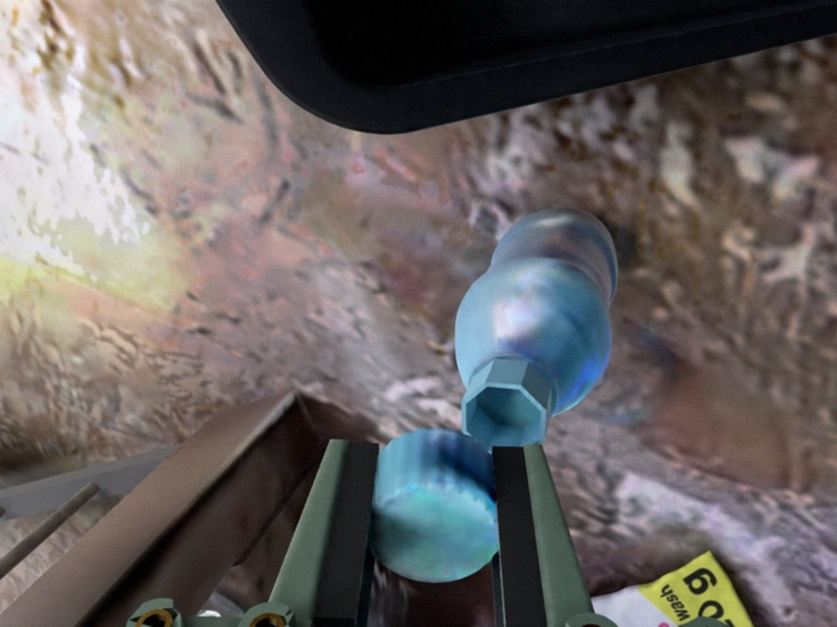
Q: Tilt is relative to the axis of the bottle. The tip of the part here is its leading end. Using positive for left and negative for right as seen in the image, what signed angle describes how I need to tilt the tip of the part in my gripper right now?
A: -14°
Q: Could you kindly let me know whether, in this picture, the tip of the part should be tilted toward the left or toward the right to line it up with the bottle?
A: The tip should be tilted toward the right.
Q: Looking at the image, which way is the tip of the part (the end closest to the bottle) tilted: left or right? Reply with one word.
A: left
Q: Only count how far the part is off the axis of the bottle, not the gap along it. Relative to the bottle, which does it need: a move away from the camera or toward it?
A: away
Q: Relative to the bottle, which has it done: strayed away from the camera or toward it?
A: toward
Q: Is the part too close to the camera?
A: Yes.
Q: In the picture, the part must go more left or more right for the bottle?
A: More right
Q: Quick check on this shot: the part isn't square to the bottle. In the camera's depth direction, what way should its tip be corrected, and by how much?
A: Away from the camera, 3°
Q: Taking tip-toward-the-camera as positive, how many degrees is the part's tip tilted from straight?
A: 3 degrees
